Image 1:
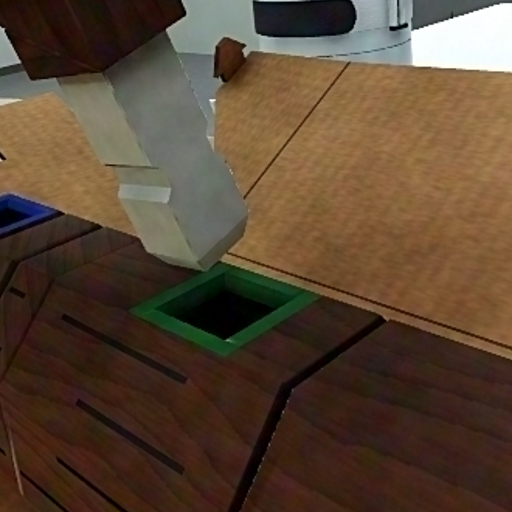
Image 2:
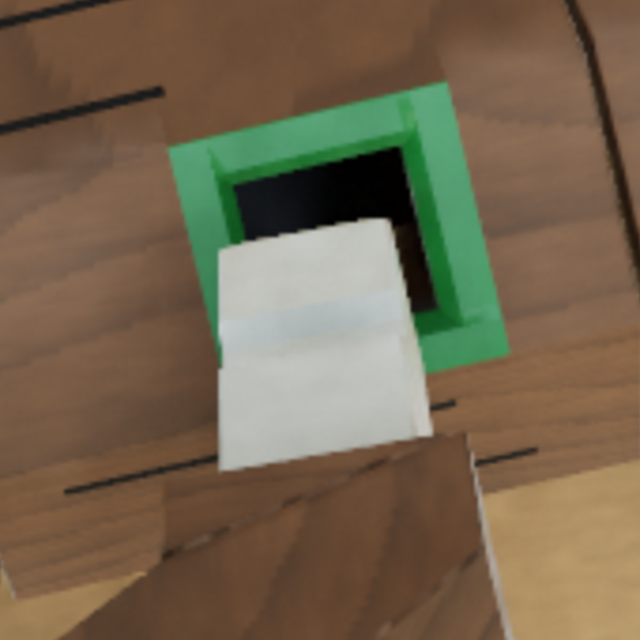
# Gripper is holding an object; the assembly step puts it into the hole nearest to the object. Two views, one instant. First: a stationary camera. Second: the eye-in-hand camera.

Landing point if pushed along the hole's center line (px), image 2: (307, 261)
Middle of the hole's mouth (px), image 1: (224, 303)
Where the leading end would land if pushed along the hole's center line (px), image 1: (212, 299)
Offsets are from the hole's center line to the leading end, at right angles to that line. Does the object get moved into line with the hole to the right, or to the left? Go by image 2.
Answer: right
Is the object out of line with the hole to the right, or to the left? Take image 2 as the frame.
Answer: left
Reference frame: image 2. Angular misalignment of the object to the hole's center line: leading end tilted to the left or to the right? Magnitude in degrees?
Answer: Right, 3.5°
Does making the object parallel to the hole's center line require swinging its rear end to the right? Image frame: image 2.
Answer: Yes
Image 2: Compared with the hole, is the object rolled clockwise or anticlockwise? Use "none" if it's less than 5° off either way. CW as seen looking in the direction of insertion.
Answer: none
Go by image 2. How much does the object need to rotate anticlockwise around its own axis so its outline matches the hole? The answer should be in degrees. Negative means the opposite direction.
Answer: -0.2
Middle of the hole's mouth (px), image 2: (338, 251)
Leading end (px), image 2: (318, 283)
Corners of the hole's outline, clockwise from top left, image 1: (158, 308), (224, 274), (290, 298), (224, 337)
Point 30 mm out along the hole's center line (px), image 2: (393, 342)
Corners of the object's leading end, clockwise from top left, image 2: (233, 235), (374, 208), (403, 330), (264, 356)
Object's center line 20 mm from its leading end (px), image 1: (150, 137)
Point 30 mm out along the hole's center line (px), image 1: (203, 111)
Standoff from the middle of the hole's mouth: 8.1 mm
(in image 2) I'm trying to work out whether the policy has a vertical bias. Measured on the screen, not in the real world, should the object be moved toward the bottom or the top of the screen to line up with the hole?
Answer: Top
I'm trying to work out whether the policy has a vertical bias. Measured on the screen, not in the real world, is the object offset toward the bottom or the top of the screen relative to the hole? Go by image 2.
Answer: Bottom
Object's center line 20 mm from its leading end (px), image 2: (330, 436)
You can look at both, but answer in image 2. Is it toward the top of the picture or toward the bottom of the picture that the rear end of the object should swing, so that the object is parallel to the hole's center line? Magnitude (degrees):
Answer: Up, 17.8°
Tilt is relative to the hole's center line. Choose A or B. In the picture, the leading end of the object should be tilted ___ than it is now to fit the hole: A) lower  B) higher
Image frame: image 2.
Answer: A
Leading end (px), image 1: (206, 250)
